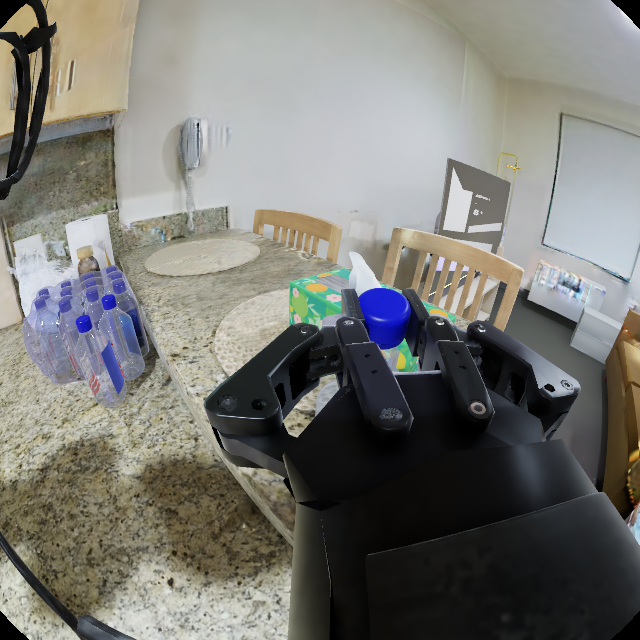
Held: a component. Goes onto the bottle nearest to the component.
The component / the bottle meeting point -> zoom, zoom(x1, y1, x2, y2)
zoom(320, 260, 440, 380)
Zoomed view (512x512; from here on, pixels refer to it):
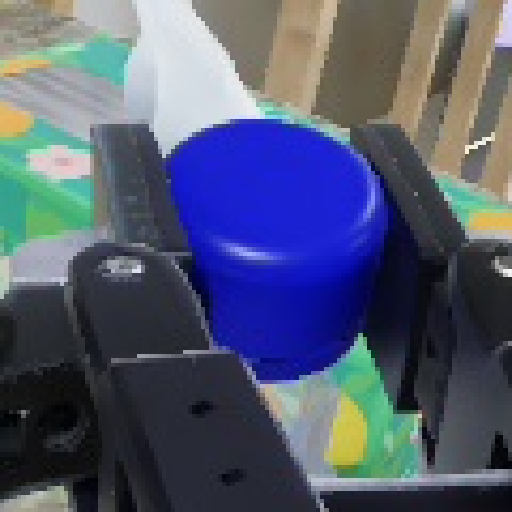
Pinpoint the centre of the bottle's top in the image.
[255, 375]
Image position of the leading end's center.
[254, 299]
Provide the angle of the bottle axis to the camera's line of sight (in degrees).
57
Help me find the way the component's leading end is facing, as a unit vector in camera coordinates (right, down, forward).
[0.02, 0.72, 0.69]
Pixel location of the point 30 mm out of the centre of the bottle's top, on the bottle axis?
[291, 175]
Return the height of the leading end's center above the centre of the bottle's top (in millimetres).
11.6
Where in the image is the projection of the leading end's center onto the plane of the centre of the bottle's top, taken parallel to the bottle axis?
[241, 373]
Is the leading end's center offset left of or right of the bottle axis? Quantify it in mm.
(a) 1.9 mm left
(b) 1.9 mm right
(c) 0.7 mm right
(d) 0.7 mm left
a
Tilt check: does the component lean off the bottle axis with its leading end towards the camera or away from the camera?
away
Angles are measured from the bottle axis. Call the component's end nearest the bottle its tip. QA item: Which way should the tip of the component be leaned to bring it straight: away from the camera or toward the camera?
The tip should be leaned 15° toward the camera.
